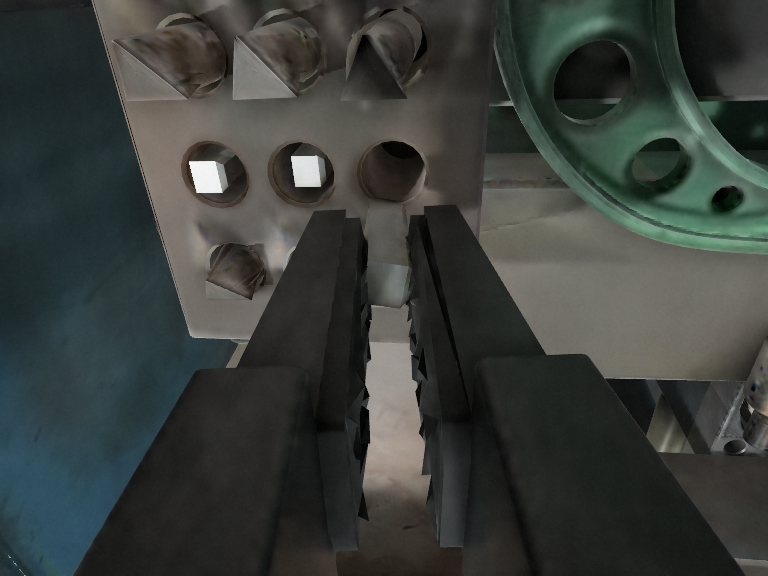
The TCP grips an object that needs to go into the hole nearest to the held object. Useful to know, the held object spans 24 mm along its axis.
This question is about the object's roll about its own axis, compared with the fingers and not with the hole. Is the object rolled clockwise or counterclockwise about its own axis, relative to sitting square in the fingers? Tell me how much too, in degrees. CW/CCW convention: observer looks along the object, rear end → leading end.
11.8° clockwise
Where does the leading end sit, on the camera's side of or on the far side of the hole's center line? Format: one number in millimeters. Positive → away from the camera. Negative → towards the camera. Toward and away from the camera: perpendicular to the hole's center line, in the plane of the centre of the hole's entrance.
2.8
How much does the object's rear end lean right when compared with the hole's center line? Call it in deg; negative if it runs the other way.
5.7
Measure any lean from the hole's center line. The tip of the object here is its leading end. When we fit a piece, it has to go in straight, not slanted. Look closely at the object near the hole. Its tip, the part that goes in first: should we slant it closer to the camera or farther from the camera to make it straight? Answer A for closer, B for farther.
A
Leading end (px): x=385, y=216
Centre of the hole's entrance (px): x=393, y=174
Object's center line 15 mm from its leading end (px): x=386, y=255
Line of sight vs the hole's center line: 19.3°
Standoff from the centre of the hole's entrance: 12.8 mm
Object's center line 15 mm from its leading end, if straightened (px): x=374, y=260
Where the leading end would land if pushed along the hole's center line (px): x=392, y=188
